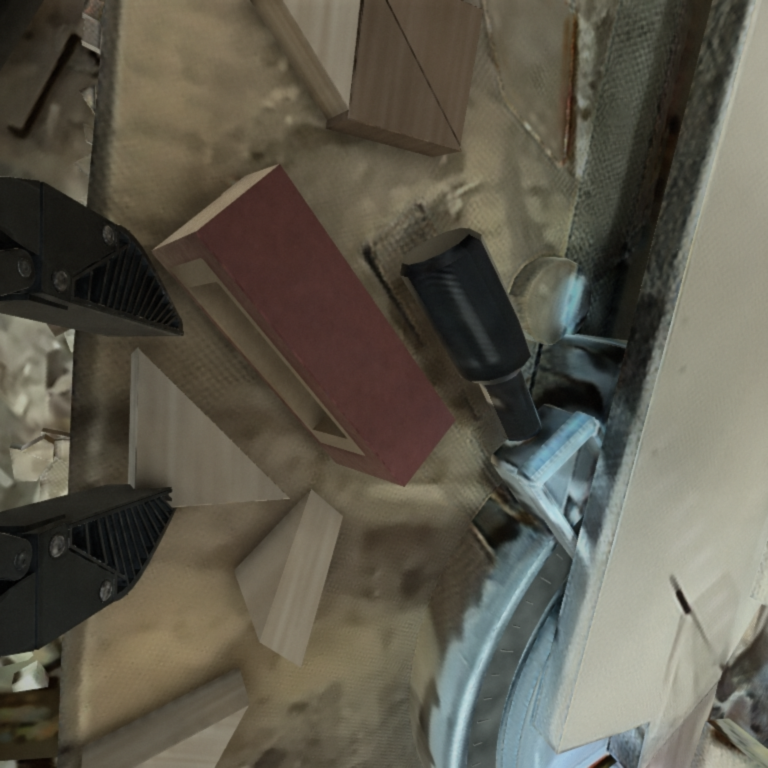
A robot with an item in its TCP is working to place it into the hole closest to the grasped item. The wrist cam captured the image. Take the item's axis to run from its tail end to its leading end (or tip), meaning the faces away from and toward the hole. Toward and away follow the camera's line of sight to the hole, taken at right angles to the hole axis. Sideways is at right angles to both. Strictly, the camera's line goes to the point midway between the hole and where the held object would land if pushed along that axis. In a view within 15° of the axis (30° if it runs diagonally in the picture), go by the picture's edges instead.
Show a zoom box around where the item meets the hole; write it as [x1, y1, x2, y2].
[30, 200, 360, 530]
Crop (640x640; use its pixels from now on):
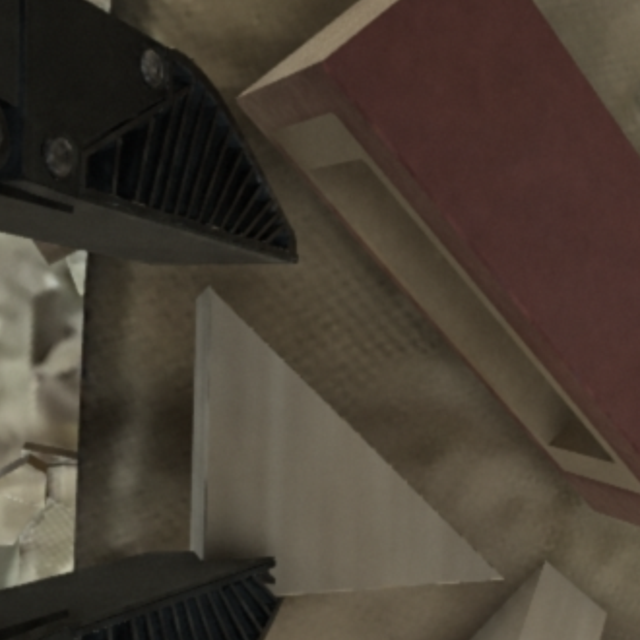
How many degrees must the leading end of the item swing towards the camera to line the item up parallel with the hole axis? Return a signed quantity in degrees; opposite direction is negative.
-1
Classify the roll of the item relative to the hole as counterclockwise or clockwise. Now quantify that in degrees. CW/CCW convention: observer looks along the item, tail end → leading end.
10° counterclockwise
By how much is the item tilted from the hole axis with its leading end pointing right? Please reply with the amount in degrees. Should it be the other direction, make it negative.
1
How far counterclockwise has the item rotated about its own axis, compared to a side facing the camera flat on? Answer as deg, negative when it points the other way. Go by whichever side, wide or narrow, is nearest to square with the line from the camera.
-9
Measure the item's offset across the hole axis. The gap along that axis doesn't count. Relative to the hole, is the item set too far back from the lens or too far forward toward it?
Too far back from the lens, 3 mm.
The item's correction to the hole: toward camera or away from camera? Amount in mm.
Toward camera, 3 mm.
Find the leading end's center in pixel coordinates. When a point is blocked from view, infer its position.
[351, 439]
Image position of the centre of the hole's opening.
[467, 321]
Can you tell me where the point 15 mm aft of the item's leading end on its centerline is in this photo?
[288, 501]
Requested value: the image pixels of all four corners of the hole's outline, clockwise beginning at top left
[308, 169], [362, 158], [617, 464], [547, 445]
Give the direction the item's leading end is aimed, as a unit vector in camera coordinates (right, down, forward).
[0.62, -0.69, 0.38]
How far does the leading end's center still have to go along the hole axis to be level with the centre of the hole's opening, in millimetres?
30 mm
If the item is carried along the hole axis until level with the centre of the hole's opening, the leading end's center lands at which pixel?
[465, 324]
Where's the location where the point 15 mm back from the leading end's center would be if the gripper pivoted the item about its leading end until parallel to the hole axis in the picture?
[289, 502]
